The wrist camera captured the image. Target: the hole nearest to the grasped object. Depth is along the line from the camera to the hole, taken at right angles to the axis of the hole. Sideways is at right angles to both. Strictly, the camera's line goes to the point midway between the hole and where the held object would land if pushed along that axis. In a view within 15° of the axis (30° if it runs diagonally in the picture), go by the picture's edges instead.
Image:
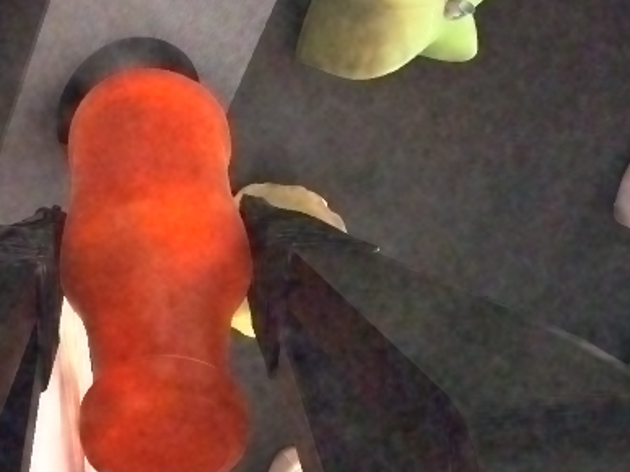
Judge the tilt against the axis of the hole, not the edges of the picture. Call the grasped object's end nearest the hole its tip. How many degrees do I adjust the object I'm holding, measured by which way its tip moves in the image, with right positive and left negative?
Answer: -20°
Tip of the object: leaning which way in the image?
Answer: Right
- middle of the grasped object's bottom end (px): (148,133)
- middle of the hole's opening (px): (130,110)
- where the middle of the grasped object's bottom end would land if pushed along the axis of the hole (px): (128,113)
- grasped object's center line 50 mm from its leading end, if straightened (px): (295,281)
